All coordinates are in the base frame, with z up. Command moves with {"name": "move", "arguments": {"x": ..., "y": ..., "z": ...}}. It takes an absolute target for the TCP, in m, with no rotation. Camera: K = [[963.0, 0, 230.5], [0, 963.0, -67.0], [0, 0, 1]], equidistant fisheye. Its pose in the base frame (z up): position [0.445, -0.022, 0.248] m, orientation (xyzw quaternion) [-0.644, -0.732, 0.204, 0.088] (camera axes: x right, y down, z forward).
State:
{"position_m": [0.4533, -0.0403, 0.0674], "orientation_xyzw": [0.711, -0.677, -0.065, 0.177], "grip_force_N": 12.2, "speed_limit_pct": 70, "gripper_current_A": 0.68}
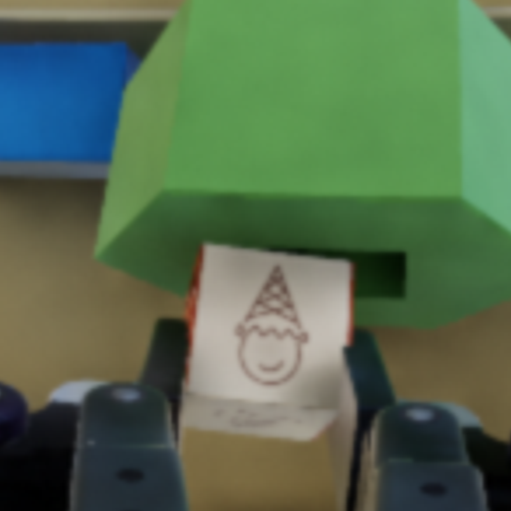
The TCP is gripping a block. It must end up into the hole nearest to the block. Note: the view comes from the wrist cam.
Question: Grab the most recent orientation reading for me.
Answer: [0.711, -0.677, -0.065, 0.177]

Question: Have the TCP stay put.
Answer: {"name": "move", "arguments": {"x": 0.4533, "y": -0.0403, "z": 0.0674}}
